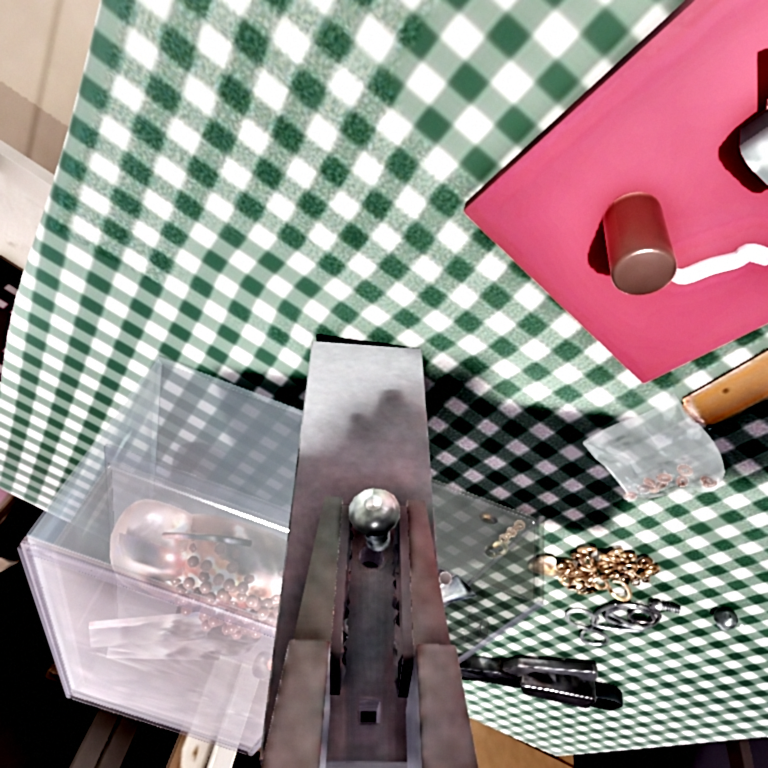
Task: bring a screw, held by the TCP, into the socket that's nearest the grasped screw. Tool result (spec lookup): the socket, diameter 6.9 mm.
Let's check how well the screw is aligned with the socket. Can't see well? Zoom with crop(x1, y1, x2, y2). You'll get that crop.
crop(310, 480, 450, 620)
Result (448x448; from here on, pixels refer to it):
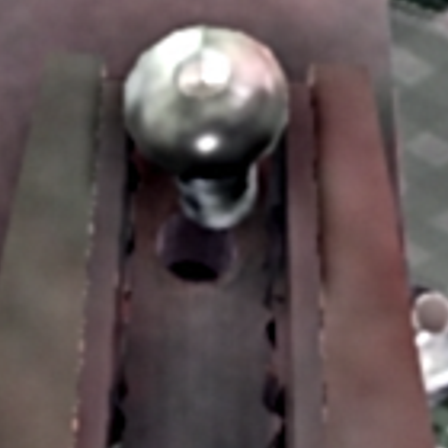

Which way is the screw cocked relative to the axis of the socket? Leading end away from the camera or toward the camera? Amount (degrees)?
1° toward

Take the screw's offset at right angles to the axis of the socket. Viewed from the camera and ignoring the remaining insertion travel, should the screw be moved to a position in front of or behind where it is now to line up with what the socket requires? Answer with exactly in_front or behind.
behind

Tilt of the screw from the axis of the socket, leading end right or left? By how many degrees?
10° right

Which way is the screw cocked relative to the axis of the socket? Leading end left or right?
right

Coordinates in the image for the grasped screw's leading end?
(218, 192)

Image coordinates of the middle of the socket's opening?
(197, 245)

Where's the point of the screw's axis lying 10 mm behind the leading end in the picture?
(208, 119)

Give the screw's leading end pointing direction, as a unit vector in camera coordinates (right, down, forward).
[0.07, 0.72, 0.69]

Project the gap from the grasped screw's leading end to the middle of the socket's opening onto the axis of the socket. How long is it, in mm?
14.8 mm

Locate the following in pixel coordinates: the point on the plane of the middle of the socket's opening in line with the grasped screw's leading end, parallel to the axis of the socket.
(201, 281)

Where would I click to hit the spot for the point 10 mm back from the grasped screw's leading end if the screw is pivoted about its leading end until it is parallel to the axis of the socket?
(231, 124)
